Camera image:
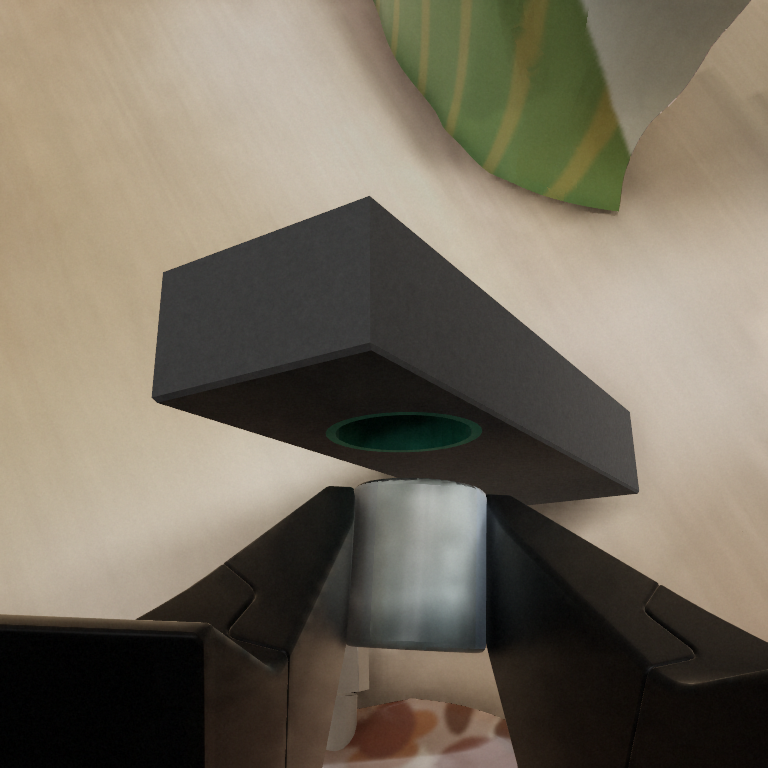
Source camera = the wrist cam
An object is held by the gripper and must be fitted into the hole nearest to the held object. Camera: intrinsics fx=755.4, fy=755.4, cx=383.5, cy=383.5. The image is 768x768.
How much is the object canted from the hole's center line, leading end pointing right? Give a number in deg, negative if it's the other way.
3

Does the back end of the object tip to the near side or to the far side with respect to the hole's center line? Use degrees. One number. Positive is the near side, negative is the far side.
0
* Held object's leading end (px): (419, 490)
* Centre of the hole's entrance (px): (403, 434)
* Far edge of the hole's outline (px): (404, 450)
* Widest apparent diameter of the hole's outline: 136 px
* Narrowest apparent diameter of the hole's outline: 35 px
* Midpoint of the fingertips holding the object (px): (404, 525)
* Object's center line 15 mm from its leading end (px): (415, 599)
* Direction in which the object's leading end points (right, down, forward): [0.05, -0.95, 0.32]
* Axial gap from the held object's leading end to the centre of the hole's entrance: 8.3 mm
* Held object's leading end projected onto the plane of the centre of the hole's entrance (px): (418, 433)
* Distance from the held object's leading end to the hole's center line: 2.1 mm
